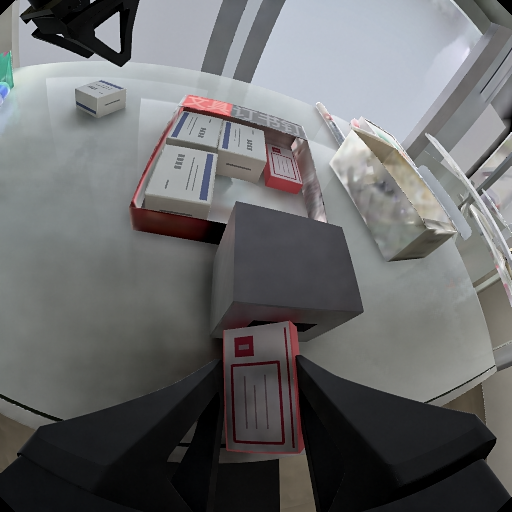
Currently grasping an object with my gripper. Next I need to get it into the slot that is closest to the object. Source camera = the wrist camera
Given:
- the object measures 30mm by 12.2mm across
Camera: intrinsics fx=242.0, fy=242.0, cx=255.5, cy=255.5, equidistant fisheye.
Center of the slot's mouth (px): [281, 326]
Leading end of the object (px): [260, 328]
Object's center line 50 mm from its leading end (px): [266, 443]
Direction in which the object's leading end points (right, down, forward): [-0.05, -0.86, 0.51]
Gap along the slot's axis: 1.5 mm
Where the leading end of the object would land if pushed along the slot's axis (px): [259, 325]
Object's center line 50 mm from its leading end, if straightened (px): [264, 444]

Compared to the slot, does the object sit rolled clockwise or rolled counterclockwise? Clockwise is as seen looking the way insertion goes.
Counterclockwise

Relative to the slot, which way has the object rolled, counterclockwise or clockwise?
Counterclockwise

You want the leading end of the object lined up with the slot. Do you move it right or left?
Right

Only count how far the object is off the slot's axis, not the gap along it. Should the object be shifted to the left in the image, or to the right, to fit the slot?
It should be shifted to the right.

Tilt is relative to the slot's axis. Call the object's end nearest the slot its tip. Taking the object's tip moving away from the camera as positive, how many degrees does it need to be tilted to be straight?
2°

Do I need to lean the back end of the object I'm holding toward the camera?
Yes.

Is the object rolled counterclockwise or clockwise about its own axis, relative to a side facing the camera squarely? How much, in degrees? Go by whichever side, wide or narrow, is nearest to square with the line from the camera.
Counterclockwise, 20°

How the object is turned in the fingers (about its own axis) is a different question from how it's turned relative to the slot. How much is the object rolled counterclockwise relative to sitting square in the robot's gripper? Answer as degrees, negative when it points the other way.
+19
